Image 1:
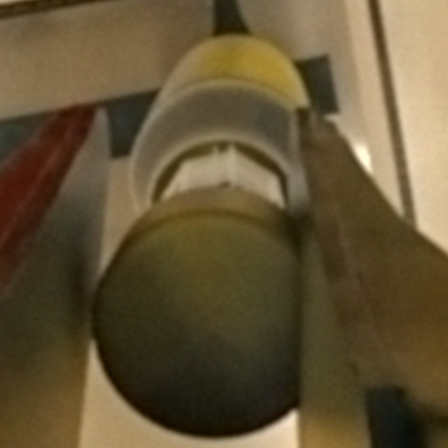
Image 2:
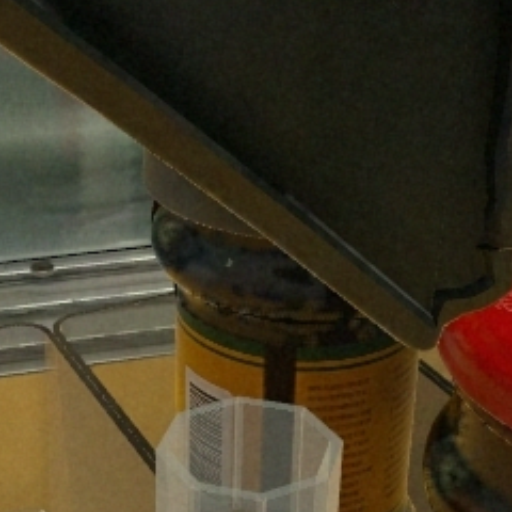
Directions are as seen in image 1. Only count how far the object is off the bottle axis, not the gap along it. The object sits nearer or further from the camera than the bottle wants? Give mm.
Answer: Nearer, 1.7 mm.
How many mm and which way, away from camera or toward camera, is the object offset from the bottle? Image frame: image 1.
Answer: 1.7 mm toward the camera.
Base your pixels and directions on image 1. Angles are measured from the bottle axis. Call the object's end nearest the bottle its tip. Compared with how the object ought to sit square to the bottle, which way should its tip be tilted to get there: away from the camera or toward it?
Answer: Toward it
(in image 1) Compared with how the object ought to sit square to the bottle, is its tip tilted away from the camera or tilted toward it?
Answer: Away from the camera
